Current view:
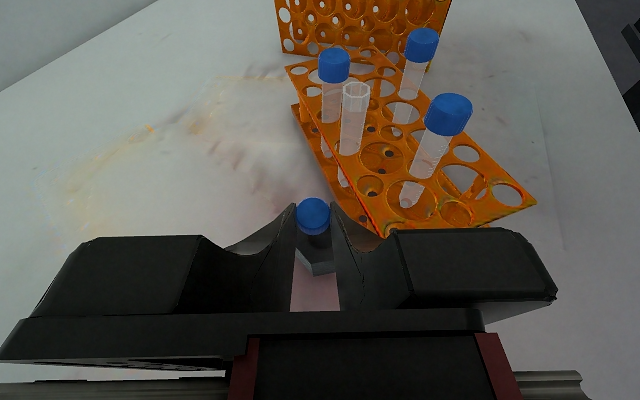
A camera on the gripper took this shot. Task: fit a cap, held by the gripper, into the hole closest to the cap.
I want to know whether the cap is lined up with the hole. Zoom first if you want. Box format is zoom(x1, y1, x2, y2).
zoom(260, 170, 360, 270)
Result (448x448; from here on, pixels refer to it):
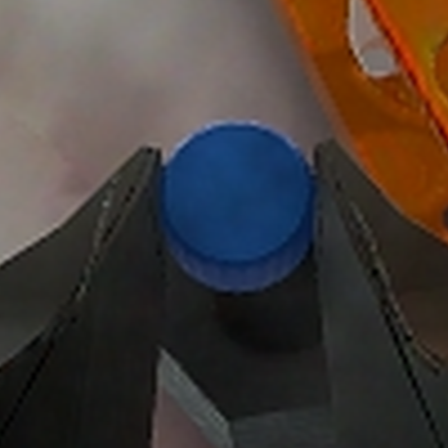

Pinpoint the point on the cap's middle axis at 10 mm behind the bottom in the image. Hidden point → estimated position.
[236, 196]

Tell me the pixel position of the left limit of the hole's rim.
[209, 297]

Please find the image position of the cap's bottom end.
[239, 216]

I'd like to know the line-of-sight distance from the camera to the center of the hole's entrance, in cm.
17.7 cm

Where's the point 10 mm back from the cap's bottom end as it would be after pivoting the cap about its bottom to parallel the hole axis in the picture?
[234, 180]

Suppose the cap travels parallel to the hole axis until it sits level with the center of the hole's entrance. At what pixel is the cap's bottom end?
[249, 292]

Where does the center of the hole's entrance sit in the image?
[278, 289]

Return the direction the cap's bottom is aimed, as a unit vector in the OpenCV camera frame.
[0.01, 0.34, 0.94]

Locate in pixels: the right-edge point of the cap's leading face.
[314, 208]

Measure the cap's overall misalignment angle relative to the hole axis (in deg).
13°
